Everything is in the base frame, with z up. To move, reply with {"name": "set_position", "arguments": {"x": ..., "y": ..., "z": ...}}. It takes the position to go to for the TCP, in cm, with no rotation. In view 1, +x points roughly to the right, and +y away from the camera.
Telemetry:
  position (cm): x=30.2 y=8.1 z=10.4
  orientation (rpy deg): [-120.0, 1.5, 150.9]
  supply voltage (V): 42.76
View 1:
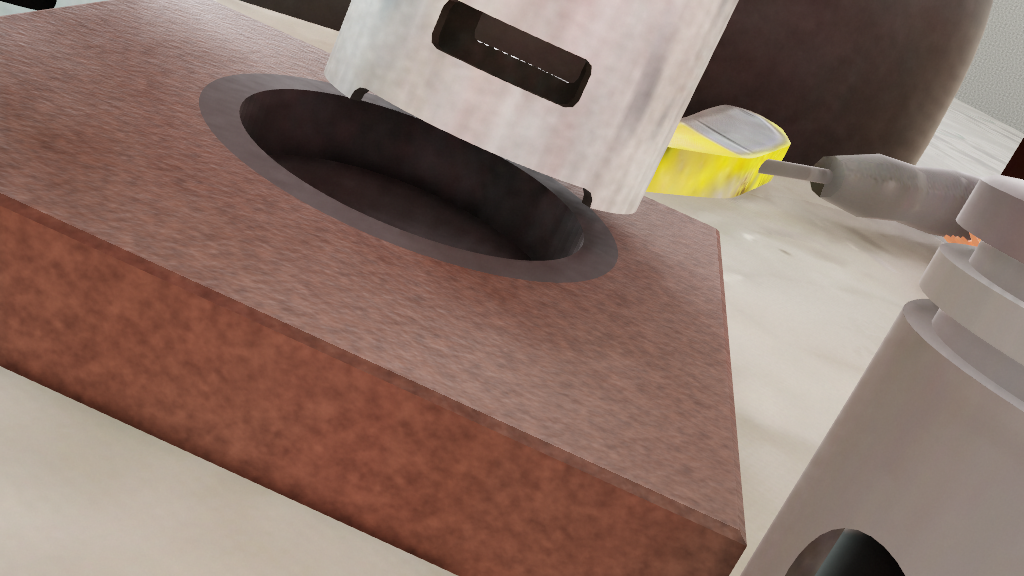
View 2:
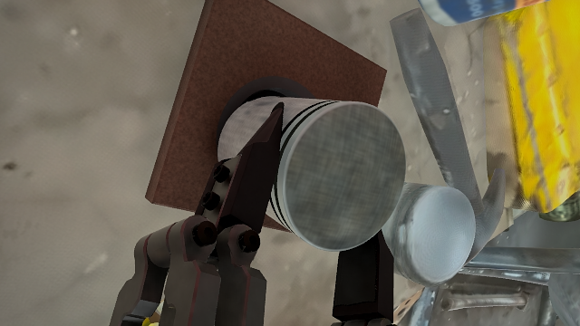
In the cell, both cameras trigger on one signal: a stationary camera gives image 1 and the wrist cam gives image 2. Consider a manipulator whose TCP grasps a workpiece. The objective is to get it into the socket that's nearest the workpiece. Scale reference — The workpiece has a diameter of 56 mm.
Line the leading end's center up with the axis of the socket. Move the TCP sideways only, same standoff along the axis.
{"name": "set_position", "arguments": {"x": 29.4, "y": 7.6, "z": 10.4}}
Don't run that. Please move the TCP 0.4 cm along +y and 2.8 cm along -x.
{"name": "set_position", "arguments": {"x": 27.4, "y": 8.5, "z": 10.4}}
